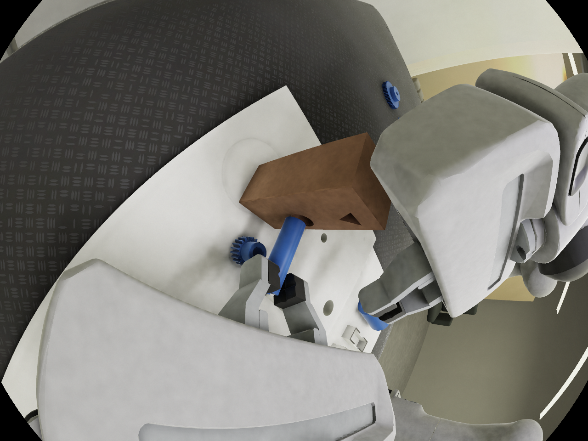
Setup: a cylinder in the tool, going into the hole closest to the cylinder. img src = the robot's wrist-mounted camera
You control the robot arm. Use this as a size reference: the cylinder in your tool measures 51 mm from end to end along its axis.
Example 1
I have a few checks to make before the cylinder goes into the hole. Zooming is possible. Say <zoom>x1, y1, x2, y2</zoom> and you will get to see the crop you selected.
<zoom>260, 190, 360, 290</zoom>
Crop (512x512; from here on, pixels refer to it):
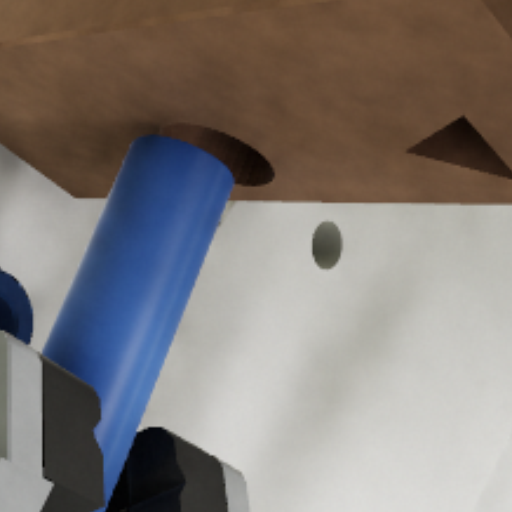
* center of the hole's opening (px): (216, 155)
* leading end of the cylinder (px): (183, 159)
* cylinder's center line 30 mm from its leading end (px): (97, 370)
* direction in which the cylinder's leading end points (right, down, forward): [0.36, -0.86, 0.37]
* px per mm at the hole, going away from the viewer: 2.9
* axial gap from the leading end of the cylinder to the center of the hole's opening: 1.8 mm
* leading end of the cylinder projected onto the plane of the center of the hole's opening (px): (188, 148)
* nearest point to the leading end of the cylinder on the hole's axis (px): (211, 167)

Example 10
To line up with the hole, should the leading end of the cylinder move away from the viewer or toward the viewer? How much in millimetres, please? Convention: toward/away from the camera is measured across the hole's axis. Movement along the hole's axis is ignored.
toward, 1.2 mm

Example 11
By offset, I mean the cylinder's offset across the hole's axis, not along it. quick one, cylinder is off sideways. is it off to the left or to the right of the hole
to the left

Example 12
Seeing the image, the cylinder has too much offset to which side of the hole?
The left

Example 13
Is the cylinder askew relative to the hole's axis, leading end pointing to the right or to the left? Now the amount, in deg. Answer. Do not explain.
left, 0.4°
